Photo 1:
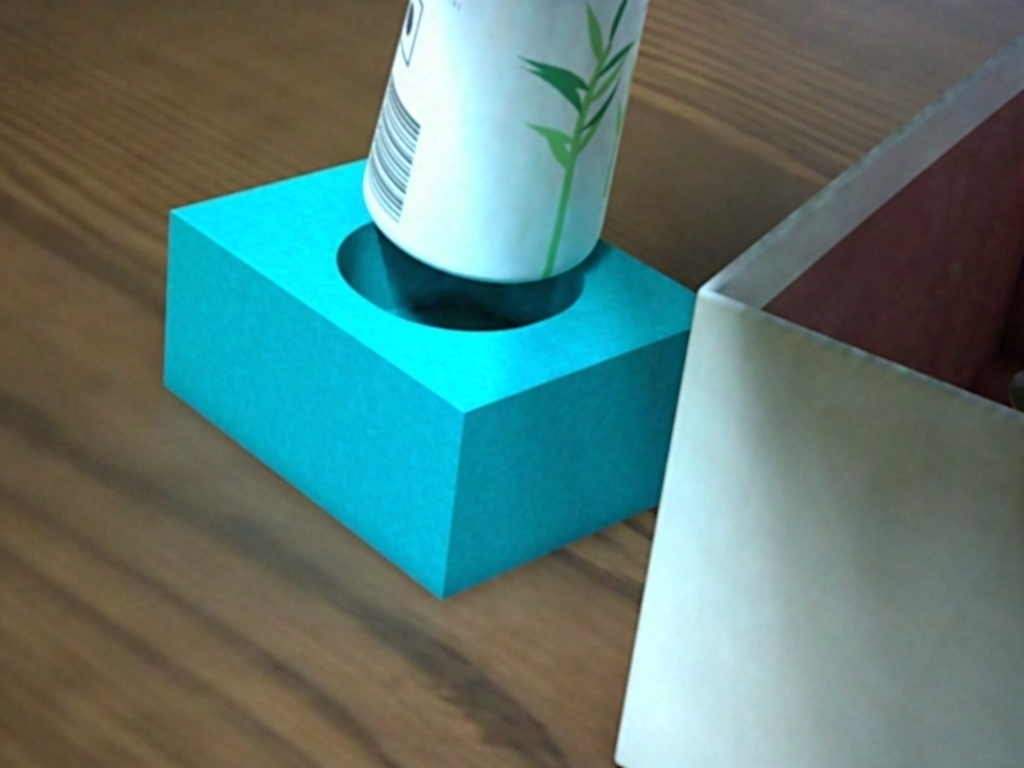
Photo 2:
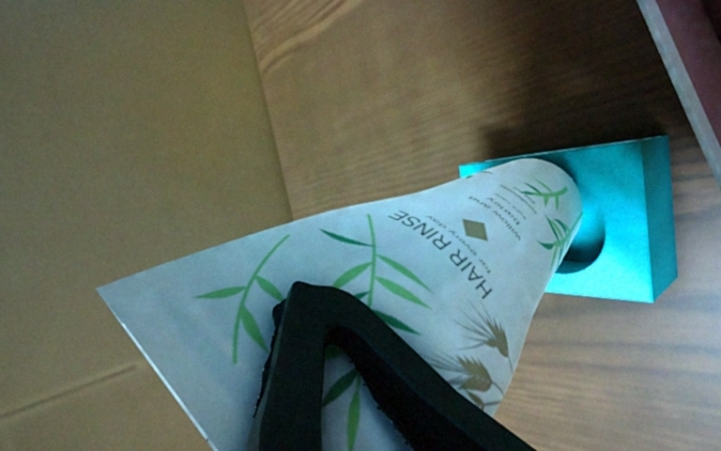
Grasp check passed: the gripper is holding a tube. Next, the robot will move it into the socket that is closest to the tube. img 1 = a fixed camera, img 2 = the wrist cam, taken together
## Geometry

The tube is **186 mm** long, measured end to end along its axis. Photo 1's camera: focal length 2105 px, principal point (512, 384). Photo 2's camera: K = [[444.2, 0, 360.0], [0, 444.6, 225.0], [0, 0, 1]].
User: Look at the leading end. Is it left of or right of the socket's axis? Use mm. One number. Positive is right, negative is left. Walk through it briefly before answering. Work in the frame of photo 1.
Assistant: Leading end at (481, 210), socket at (461, 267)
Gap along the axis ≈ 7.5 mm
Pushed straight in, it lands at (477, 243)
Its miss has a component of 13.8 px right
Scale that way ≈ 4.96 px/mm
Offset = 13.8 / 4.96 = 2.8 mm
Answer: 2.8
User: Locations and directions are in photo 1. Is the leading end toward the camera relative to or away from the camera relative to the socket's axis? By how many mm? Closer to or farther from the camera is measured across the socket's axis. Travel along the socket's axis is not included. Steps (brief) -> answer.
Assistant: Photo 1: leading end at (481, 210), socket at (461, 267)
Photo 2: leading end at (529, 207), socket at (550, 224)
Let g be the gap along the axis, d the offset away from photo 1's camera, and s the offset to the right in photo 1
s ≈ 2.8 mm
In photo 1 it looks 11.9 mm out along the axis: 0.89 g + 0.46 d = 11.9
In photo 2 it looks -11.6 mm across the axis (down is positive): -0.91 d - 0.41 s = -11.6
Solving: g = 7.4 mm, d = 11.5 mm
Answer: away, 11.5 mm
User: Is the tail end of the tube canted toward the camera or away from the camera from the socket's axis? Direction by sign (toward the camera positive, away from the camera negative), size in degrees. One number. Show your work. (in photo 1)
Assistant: If it were straight, the tube would be seen about 64° from end-on
It's seen about 55° from end-on
Its tail end leans 64 - 55 = 9° toward the camera, so its leading end points away from the camera
Answer: 9
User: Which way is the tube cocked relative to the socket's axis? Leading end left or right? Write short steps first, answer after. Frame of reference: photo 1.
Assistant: Leading end at (481, 210)
30 mm back along its center line: (510, 86)
If it were straight, that would be at (498, 72)
The difference has a component of 13.8 px right
At about 5.15 px/mm, that's 13.8 / 5.15 = 2.7 mm
Its tail end leans asin(2.7 / 30) = 5° that way, so its leading end points left
Answer: left
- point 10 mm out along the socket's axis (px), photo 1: (466, 222)
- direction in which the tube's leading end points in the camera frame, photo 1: [-0.19, 0.74, 0.64]
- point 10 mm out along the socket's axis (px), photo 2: (541, 228)
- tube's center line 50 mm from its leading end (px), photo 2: (493, 233)
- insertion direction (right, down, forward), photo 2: [0.73, -0.19, 0.65]
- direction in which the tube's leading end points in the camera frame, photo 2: [0.59, -0.24, 0.77]
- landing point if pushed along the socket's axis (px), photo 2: (536, 205)
